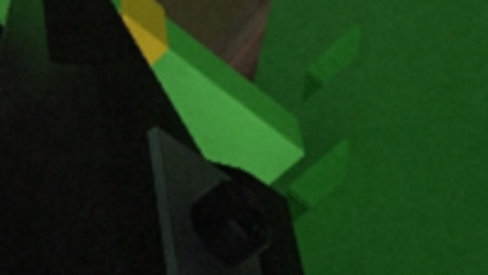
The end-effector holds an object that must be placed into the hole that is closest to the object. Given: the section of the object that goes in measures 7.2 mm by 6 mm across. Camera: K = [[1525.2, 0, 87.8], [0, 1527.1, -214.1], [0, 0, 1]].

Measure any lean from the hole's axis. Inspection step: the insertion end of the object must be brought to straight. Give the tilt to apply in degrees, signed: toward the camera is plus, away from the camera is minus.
13°

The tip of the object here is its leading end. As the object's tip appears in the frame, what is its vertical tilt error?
Tip tilted up

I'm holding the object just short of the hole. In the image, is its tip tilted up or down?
Up

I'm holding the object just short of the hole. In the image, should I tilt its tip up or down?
Down

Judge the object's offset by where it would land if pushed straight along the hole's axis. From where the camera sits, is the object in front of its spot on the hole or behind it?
behind

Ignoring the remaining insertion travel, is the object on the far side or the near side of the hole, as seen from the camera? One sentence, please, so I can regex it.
It is on the far side.

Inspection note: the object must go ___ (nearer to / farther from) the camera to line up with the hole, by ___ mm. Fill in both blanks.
Nearer to, 2 mm
